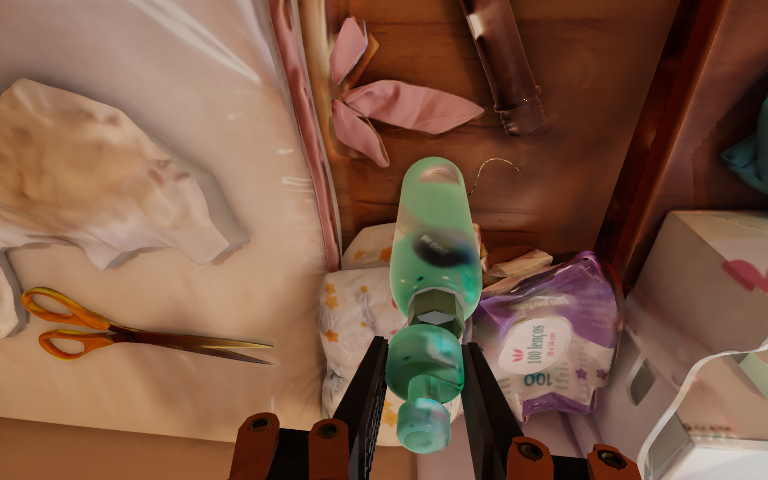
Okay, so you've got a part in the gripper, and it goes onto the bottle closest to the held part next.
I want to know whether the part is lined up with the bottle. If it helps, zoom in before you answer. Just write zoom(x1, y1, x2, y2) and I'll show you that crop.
zoom(290, 230, 540, 480)
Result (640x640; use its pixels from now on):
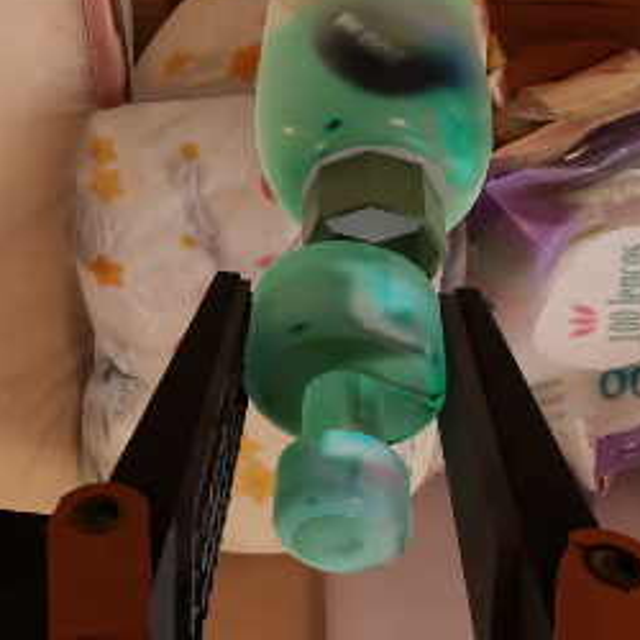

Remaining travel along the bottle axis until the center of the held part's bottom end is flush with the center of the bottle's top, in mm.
14 mm

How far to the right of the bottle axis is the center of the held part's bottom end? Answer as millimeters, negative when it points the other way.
-5

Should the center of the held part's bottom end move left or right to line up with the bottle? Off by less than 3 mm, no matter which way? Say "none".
right

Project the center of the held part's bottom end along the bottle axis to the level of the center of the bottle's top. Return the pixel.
(345, 247)

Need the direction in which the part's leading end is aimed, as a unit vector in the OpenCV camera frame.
[0.11, -0.51, 0.85]

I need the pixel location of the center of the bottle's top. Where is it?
(373, 254)

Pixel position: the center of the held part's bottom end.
(344, 307)

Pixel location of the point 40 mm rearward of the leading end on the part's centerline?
(341, 528)

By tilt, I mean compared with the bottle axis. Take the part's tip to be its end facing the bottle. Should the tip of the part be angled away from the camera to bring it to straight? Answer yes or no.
no

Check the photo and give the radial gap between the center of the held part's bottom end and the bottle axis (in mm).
6 mm
